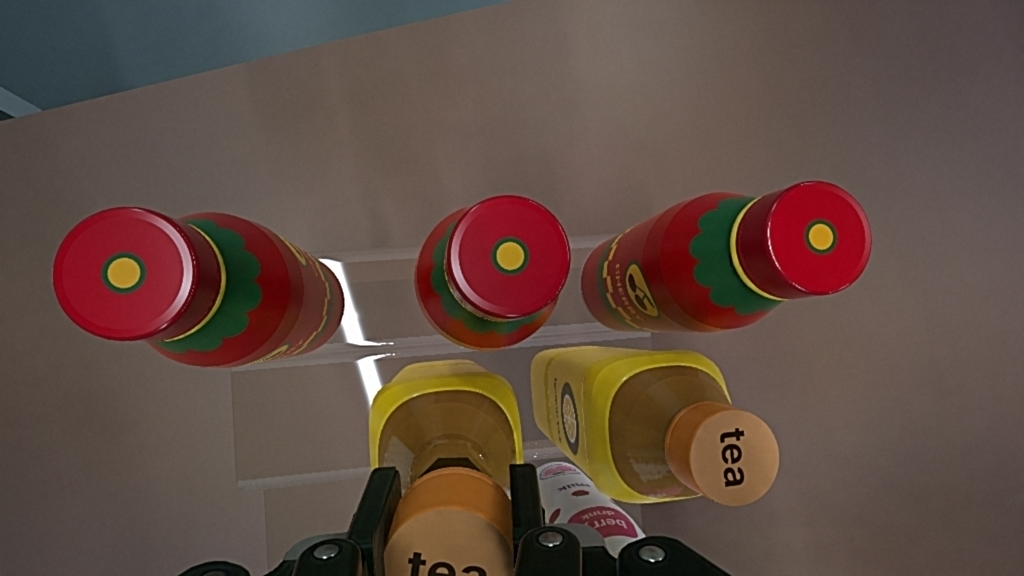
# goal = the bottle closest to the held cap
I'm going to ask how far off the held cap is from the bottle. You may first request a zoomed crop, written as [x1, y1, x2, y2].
[370, 366, 580, 576]
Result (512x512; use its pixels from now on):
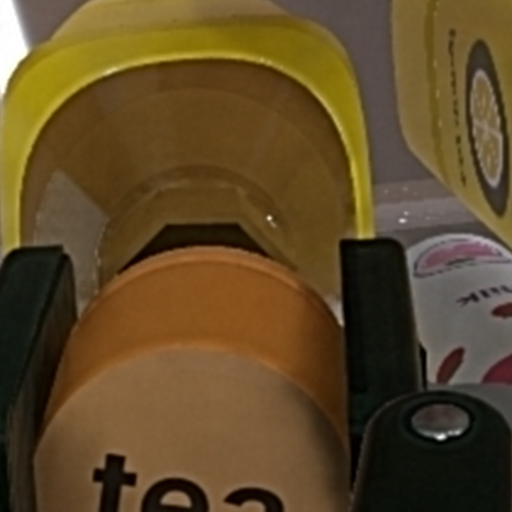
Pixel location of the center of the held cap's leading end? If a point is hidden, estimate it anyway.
(209, 380)
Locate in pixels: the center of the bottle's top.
(200, 309)
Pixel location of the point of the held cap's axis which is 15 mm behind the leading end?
(197, 464)
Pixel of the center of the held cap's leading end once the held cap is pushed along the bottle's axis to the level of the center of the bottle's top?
(201, 311)
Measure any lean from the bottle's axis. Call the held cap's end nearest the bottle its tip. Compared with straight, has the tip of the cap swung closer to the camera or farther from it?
closer
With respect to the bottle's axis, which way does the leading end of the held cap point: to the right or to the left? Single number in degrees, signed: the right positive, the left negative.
8
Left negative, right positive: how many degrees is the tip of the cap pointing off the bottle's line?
8°
